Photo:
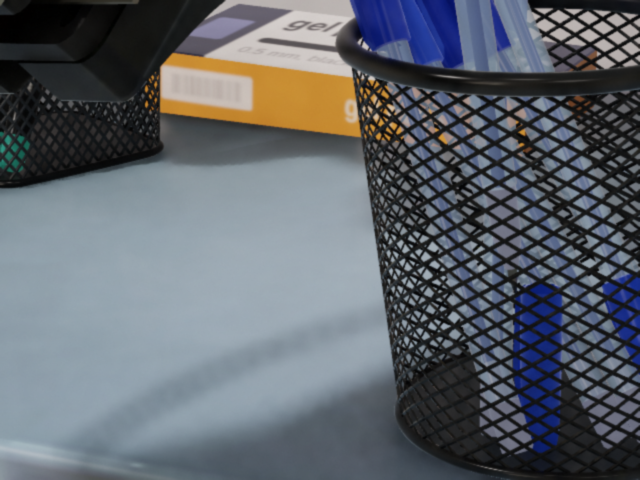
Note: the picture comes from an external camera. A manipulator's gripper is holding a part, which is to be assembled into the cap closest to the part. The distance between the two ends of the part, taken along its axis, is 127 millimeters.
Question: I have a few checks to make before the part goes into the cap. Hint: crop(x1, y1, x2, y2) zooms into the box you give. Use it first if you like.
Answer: crop(440, 220, 570, 350)
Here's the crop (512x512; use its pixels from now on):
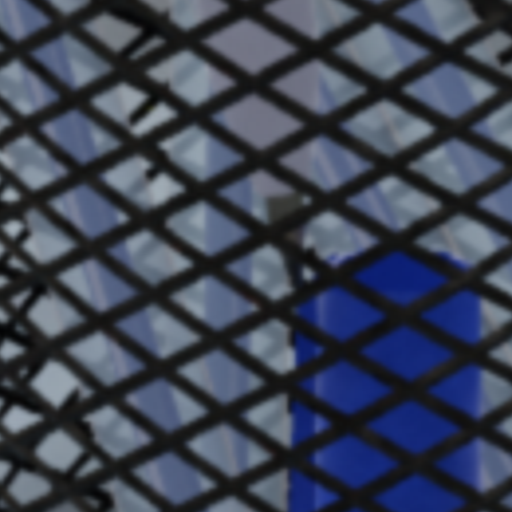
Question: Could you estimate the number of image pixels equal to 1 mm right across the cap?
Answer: 17.5
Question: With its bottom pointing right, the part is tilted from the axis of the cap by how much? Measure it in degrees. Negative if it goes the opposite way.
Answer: 8
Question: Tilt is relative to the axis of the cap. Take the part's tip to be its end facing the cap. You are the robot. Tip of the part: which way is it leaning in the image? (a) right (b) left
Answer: a
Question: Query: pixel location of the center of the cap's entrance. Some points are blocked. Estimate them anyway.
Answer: (400, 271)
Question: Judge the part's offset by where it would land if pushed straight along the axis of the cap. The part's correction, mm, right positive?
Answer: 5.8 mm
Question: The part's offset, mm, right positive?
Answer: -5.8 mm
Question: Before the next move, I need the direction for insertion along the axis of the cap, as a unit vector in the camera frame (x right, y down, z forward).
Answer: [0.03, 0.95, 0.32]
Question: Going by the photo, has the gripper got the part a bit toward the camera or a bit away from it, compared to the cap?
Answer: A bit toward the camera, 7.3 mm.
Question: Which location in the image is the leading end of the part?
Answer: (297, 286)
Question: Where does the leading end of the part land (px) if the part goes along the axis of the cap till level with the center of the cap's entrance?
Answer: (297, 315)
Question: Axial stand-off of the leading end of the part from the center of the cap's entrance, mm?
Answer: 1.7 mm
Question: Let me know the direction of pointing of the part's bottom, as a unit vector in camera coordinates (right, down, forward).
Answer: [0.16, 0.95, 0.26]
